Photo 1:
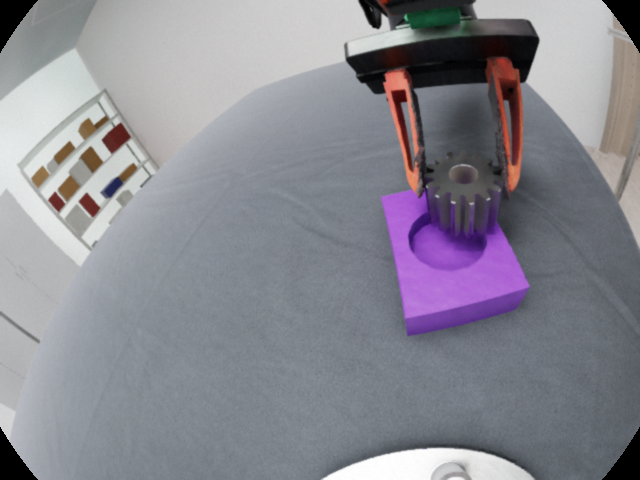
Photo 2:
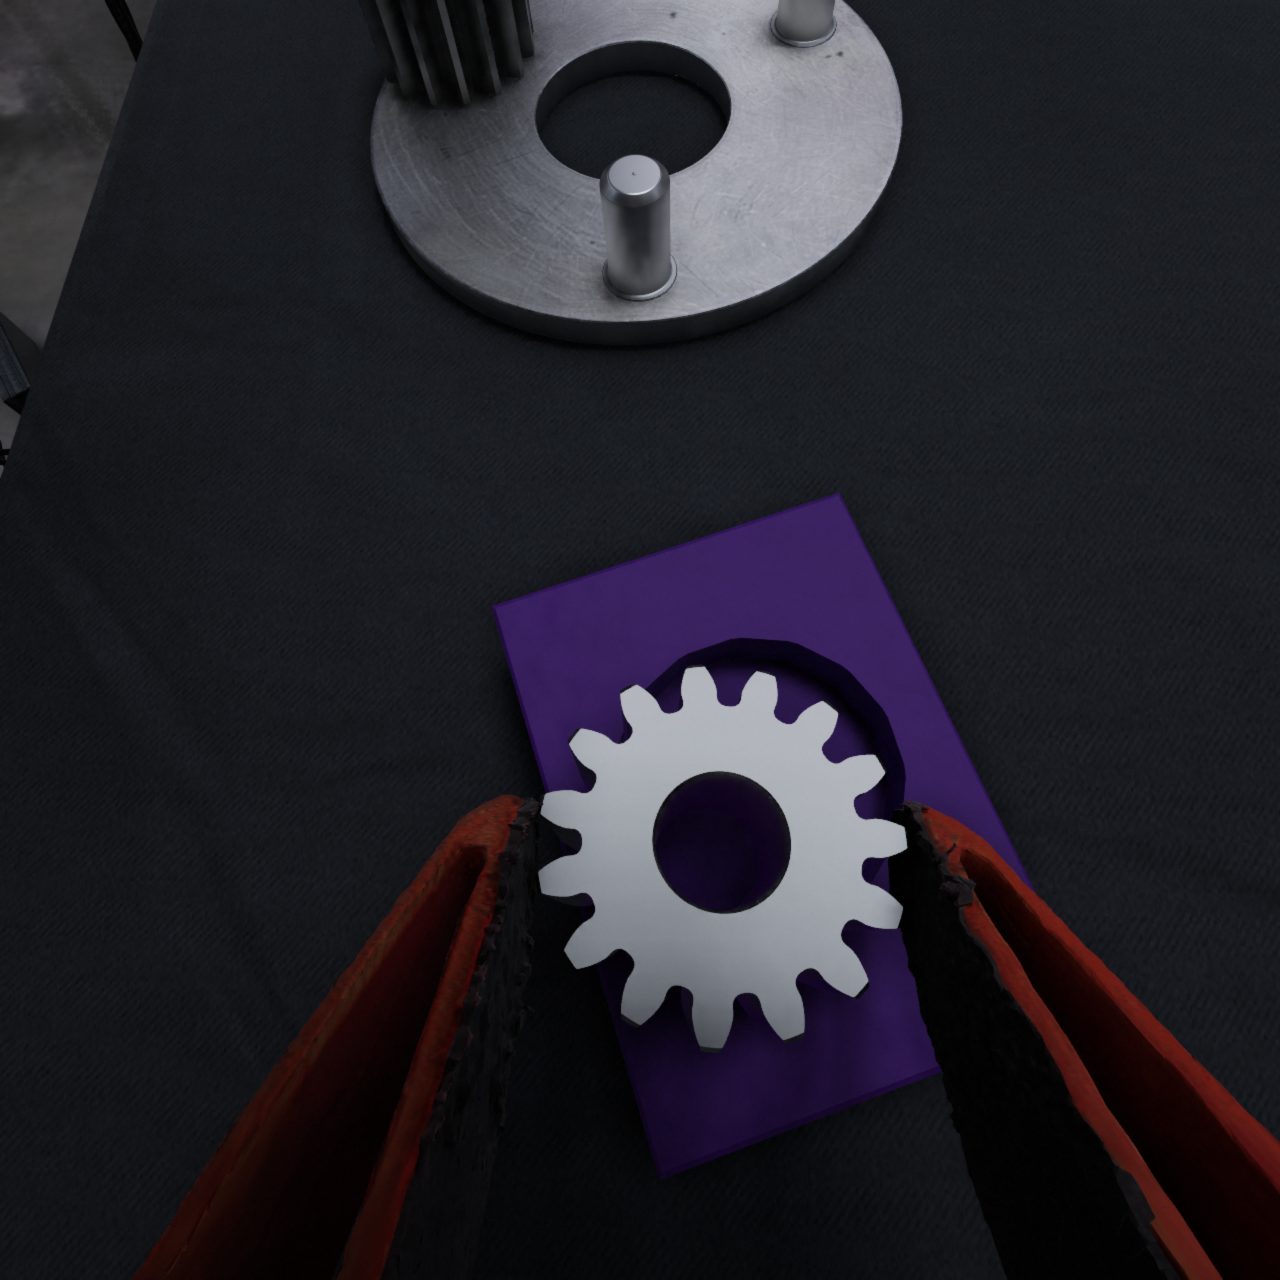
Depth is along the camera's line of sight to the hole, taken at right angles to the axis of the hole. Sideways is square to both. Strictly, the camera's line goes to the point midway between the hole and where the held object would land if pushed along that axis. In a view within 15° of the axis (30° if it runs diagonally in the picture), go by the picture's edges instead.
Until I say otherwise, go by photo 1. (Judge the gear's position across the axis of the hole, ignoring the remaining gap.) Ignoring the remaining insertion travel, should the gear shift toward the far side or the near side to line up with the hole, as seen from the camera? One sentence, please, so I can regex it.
It should shift toward the near side.

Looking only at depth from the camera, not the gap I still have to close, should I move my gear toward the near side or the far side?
Toward the near side.

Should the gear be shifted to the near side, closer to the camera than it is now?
Yes

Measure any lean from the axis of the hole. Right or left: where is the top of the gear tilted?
left

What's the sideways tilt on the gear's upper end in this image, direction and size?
Left, 2°

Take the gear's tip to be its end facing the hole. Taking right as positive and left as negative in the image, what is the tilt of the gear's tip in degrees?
2°

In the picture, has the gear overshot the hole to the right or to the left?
It has overshot to the right.

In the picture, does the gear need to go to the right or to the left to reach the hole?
It needs to go to the left.

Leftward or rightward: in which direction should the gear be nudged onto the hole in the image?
Leftward

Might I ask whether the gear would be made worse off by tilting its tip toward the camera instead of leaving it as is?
No

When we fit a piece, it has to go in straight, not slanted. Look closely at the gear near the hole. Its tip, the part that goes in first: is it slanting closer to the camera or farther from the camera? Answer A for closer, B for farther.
B

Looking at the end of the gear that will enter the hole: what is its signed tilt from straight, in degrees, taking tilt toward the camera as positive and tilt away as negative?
-3°
